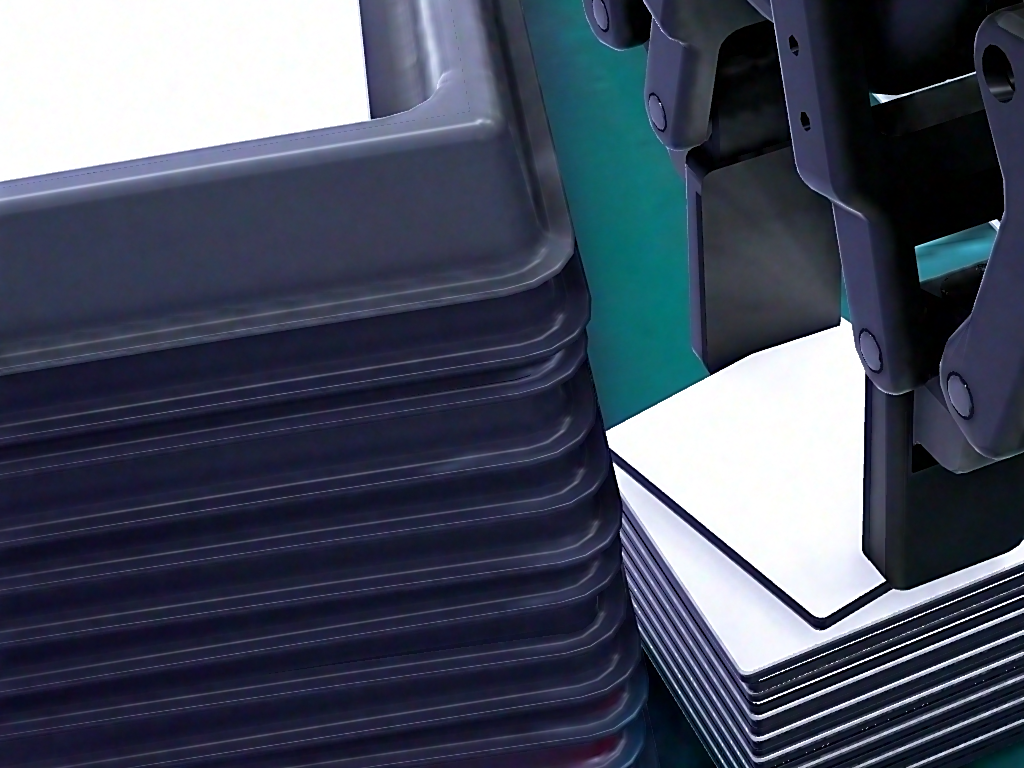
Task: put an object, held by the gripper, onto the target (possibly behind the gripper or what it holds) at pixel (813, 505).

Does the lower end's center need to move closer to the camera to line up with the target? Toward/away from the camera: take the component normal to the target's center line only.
Yes
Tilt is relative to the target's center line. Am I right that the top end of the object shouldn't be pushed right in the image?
Yes
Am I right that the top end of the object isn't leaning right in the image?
No
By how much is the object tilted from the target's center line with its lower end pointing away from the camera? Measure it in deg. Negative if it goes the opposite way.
-1
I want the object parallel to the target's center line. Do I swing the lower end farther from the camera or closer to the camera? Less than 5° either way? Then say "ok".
ok
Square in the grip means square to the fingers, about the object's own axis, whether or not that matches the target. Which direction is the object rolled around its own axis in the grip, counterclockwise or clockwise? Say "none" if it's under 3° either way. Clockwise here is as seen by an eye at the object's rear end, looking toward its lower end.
Counterclockwise
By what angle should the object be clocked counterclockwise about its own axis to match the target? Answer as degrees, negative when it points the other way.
-14
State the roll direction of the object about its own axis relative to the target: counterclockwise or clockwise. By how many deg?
14° counterclockwise
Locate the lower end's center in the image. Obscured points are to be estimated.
[826, 466]
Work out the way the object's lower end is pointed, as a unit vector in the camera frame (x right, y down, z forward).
[0.06, 0.77, 0.63]
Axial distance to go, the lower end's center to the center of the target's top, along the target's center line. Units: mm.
4 mm
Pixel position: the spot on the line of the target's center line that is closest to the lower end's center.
[811, 483]
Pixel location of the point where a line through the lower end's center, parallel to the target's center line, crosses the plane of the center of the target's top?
[828, 488]
